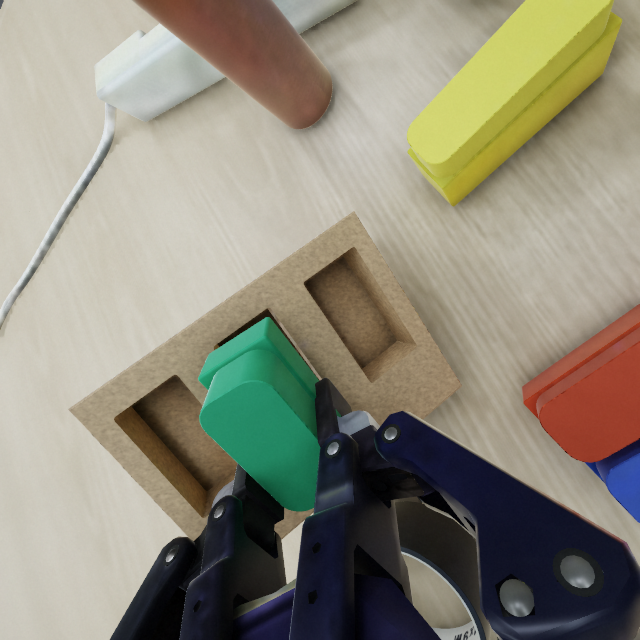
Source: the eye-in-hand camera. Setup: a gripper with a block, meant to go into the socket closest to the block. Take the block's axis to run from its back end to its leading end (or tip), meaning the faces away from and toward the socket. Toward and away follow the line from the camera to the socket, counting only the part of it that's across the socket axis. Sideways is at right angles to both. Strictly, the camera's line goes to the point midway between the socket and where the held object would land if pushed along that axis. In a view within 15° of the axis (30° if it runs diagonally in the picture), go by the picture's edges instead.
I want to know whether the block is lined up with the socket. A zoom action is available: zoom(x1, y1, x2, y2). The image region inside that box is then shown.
zoom(160, 280, 410, 530)
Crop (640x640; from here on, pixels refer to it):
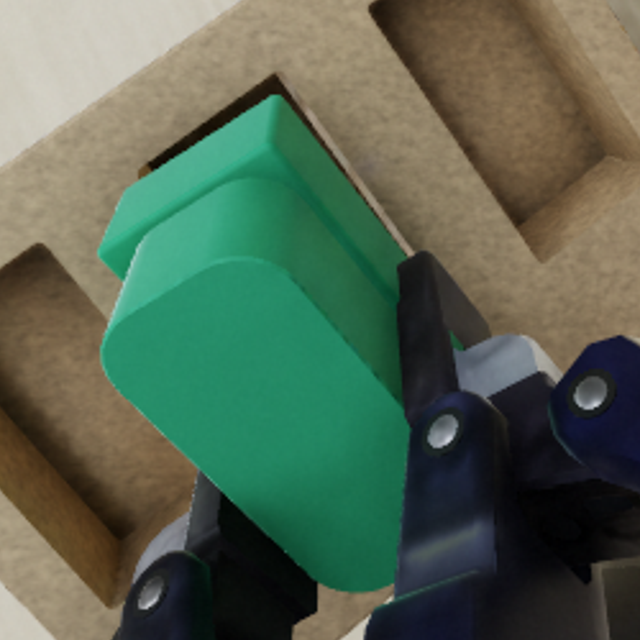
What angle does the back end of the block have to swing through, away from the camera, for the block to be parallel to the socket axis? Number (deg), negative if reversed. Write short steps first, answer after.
Leading end at [311, 276]
30 mm back along its center line: [306, 398]
If it were straight, that would be at [341, 332]
The difference has a component of 43.3 px farther from the camera
At about 6.69 px/mm, that's 43.3 / 6.69 = 6.5 mm
Its back end leans asin(6.5 / 30) = 13° that way, so its leading end points closer to the camera
=> -13
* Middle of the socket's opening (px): [309, 253]
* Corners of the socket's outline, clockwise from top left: [133, 172], [280, 67], [466, 325], [336, 430]
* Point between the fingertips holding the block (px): [353, 343]
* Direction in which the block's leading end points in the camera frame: [-0.08, -0.40, 0.91]
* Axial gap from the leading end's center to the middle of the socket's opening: 15.0 mm
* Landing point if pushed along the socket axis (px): [300, 255]
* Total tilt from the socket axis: 21°
